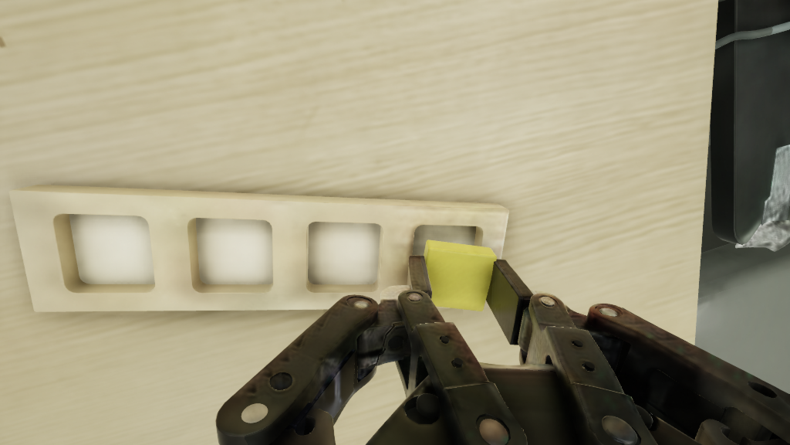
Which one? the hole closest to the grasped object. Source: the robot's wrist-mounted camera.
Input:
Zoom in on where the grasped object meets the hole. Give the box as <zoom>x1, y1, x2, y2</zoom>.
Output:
<zoom>390, 210, 520, 340</zoom>
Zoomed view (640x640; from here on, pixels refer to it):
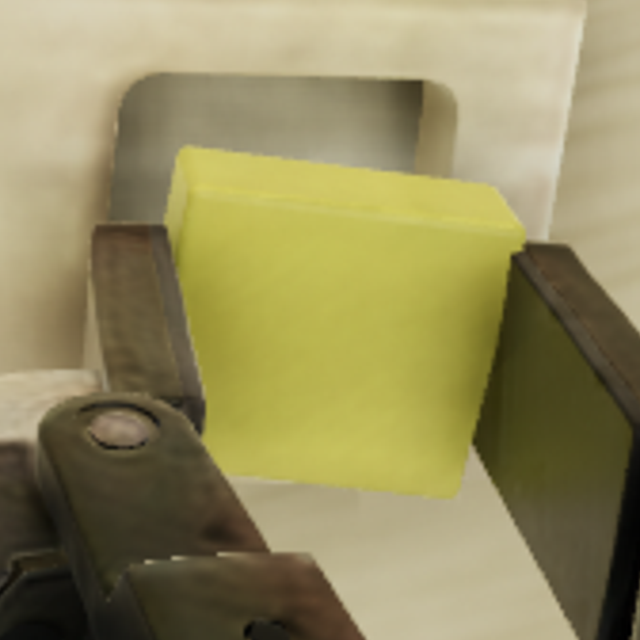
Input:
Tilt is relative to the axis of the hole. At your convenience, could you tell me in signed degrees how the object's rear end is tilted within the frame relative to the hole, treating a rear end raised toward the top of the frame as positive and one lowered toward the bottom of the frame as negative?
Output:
-3°
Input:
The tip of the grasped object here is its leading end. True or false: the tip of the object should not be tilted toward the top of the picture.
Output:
True
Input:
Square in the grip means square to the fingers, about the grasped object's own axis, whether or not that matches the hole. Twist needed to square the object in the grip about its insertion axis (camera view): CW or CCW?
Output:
CCW
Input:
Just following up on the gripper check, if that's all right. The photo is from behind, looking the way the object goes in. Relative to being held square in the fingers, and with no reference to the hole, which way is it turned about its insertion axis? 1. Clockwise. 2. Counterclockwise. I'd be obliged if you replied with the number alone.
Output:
1
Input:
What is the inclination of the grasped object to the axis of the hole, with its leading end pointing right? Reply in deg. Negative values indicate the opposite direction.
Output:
7
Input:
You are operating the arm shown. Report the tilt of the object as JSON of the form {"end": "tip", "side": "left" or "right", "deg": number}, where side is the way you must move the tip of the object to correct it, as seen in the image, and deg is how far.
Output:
{"end": "tip", "side": "left", "deg": 7}
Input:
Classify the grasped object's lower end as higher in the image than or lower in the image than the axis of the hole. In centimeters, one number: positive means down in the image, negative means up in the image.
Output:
0.34
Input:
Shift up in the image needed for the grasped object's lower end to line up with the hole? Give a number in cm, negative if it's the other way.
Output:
0.34
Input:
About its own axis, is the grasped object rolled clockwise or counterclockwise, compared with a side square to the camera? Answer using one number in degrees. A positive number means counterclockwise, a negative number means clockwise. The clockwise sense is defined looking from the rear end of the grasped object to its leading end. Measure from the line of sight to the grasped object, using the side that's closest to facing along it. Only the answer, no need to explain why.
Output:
-31
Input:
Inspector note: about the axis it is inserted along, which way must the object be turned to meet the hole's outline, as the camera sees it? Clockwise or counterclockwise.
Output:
counterclockwise
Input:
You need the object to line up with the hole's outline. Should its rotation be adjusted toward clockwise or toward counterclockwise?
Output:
It should be adjusted toward counterclockwise.
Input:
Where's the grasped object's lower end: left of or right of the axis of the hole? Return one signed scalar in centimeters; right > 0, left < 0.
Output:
0.18
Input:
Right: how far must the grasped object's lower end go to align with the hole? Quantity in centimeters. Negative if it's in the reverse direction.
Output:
-0.18
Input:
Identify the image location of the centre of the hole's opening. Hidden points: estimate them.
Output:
(275, 245)
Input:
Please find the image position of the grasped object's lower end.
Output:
(308, 298)
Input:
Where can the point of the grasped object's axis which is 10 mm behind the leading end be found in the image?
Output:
(327, 346)
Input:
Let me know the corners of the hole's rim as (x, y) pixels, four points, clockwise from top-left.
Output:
(121, 69), (465, 80), (416, 406), (89, 407)
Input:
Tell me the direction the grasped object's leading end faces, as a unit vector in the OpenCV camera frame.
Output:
[-0.03, -0.32, 0.95]
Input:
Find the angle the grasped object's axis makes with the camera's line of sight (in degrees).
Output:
29 deg
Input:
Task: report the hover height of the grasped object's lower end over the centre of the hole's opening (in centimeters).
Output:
0.58 cm
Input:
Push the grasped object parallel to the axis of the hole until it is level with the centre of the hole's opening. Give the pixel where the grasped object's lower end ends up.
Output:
(290, 275)
